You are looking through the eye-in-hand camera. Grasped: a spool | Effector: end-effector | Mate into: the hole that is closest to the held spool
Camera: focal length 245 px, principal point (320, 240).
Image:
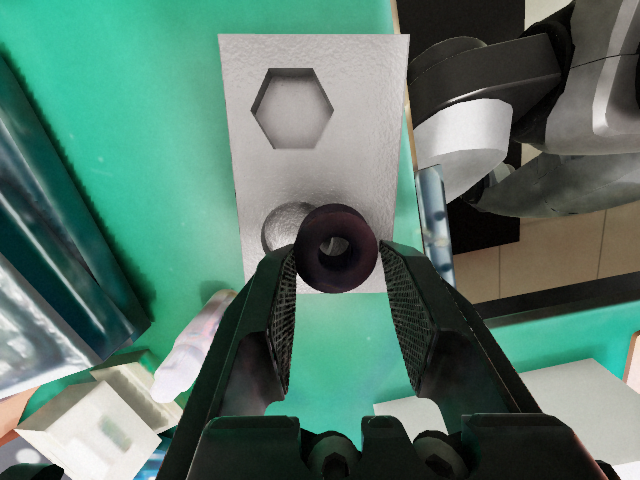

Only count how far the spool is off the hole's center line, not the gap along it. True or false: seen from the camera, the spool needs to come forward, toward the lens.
False
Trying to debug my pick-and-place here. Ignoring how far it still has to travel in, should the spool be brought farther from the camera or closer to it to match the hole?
Farther
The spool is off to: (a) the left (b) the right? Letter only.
b
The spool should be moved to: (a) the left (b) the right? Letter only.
a
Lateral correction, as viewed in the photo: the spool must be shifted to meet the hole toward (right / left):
Left
